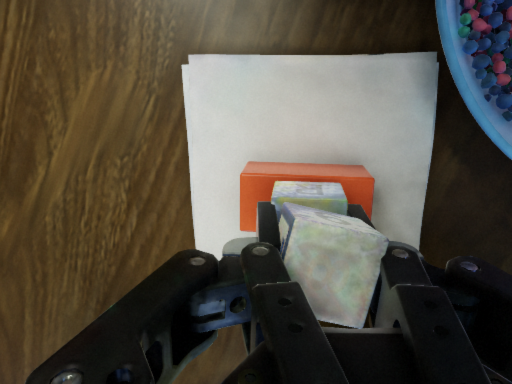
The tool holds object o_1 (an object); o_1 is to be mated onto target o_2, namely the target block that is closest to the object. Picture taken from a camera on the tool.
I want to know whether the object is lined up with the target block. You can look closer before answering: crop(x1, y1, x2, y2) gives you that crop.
crop(230, 150, 410, 330)
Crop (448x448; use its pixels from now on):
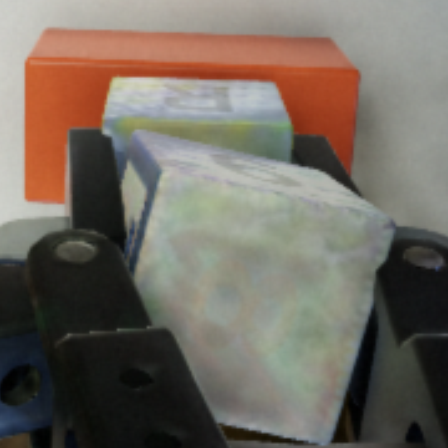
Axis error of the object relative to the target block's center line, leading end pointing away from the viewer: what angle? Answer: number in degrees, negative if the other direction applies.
+5.2
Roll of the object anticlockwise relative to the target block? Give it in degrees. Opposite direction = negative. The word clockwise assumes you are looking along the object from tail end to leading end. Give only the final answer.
-13.5
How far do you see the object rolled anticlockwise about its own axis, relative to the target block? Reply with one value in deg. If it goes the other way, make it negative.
-13.5
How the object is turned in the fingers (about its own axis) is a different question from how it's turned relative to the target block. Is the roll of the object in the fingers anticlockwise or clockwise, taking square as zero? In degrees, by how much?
Clockwise, 12.5°
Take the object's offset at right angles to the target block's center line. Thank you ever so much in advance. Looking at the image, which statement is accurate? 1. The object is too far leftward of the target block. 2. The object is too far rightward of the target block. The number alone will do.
2
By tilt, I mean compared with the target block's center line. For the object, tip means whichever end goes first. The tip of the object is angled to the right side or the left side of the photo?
It is angled to the left side.
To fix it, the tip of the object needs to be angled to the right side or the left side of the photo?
It needs to be angled to the right side.
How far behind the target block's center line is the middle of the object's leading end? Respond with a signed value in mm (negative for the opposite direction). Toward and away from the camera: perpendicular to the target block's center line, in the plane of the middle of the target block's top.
+1.8
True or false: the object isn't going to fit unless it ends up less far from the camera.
True
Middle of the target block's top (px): (193, 211)
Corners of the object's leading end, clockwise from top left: (133, 124), (325, 171), (271, 358), (82, 315)
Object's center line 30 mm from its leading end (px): (247, 312)
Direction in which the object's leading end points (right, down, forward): [-0.04, -0.14, 0.99]
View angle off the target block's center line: 20.2°
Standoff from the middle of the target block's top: 9.2 mm
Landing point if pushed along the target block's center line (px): (201, 221)
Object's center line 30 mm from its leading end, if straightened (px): (213, 336)
